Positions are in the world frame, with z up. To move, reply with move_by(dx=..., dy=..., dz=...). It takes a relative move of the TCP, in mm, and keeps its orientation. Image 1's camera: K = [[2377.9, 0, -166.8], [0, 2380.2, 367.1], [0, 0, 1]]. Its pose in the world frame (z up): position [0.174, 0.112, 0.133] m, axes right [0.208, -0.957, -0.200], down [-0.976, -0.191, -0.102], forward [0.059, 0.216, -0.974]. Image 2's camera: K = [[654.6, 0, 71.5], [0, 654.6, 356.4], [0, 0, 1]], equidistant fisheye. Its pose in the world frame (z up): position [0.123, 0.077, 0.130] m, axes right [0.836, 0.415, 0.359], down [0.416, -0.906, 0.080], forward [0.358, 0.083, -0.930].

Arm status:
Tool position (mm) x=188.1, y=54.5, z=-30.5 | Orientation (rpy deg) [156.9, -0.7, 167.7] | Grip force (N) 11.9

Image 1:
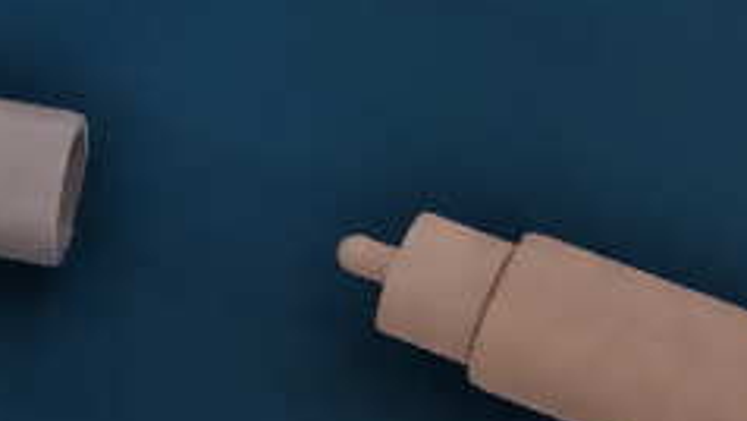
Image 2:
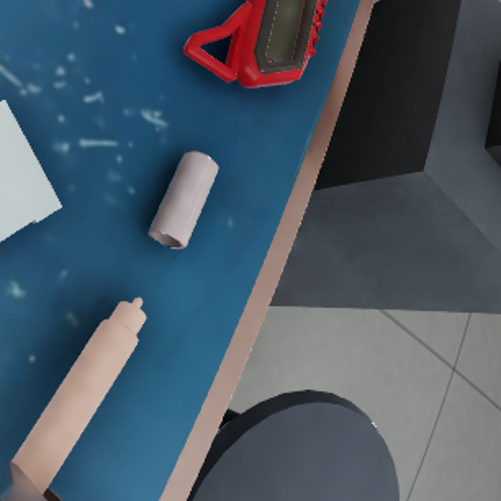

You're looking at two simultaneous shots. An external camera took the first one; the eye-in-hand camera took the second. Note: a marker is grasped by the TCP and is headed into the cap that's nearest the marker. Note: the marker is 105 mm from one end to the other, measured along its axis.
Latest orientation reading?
[156.9, -0.7, 167.7]
